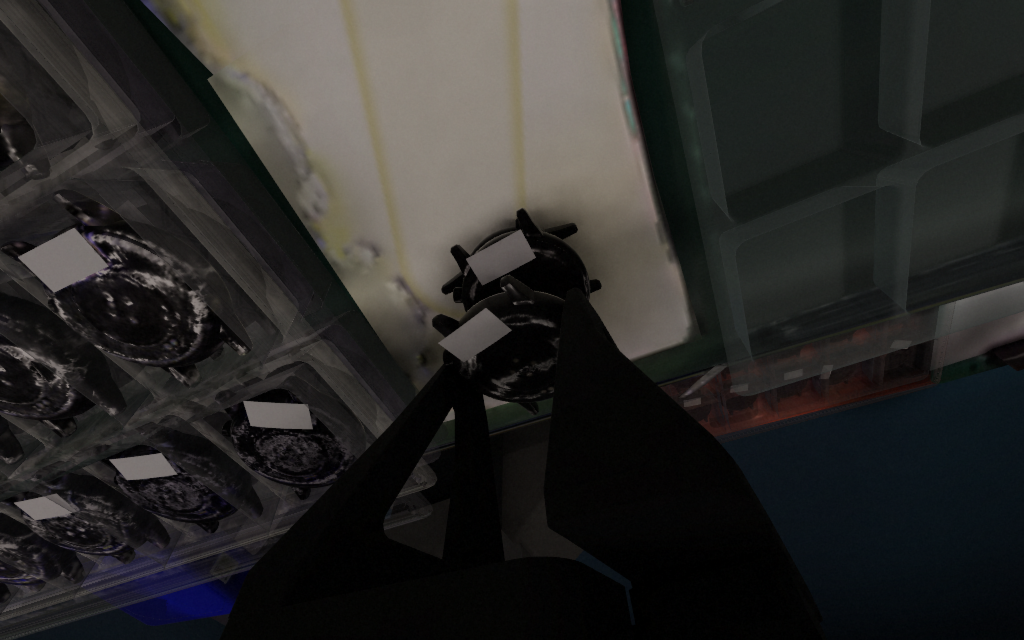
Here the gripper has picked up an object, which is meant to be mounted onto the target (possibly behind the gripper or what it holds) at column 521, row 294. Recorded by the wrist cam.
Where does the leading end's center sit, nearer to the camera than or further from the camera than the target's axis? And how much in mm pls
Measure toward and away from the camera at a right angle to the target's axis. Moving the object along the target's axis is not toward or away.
12 mm further

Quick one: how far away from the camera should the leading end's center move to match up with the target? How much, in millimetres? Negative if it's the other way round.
-12

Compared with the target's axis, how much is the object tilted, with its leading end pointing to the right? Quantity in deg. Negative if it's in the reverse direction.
1

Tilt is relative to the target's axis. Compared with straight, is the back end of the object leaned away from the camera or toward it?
Away from the camera

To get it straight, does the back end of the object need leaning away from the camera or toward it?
Toward the camera

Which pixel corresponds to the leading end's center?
(522, 340)

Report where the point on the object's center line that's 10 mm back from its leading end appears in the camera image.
(522, 362)

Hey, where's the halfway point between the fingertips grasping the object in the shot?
(518, 336)

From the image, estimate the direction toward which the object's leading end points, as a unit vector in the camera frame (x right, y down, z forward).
[0.00, -0.66, 0.75]

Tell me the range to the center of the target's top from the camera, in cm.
12.8 cm

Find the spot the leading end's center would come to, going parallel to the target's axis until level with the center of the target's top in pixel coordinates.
(521, 326)

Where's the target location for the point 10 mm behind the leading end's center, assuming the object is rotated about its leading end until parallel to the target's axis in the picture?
(523, 358)
